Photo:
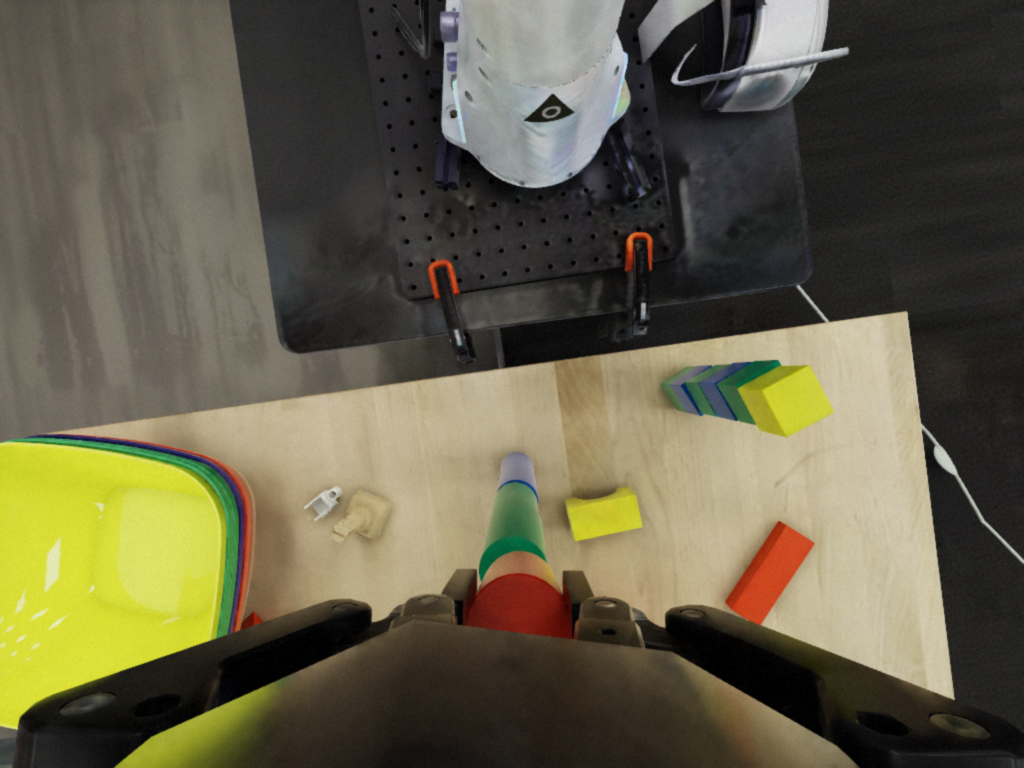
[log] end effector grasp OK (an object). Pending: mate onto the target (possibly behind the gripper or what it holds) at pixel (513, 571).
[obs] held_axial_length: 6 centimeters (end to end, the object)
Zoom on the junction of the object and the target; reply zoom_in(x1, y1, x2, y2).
zoom_in(330, 428, 670, 768)
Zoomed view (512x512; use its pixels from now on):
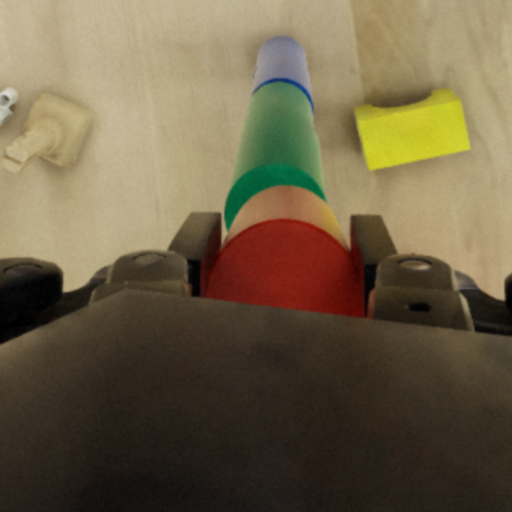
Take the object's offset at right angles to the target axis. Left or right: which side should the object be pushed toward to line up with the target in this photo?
left
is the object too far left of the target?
no
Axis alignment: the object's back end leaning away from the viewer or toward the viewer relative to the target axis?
Toward
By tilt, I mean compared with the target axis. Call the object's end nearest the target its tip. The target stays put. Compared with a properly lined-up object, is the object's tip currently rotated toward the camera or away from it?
The tip is rotated 15° away from the camera.
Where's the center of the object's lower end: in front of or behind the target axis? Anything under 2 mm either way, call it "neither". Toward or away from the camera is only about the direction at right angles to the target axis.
neither
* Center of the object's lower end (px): (285, 244)
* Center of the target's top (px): (276, 216)
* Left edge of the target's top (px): (223, 214)
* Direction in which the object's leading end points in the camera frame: [0.02, 0.23, 0.97]
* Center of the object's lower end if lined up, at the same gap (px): (275, 242)
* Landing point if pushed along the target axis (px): (285, 218)
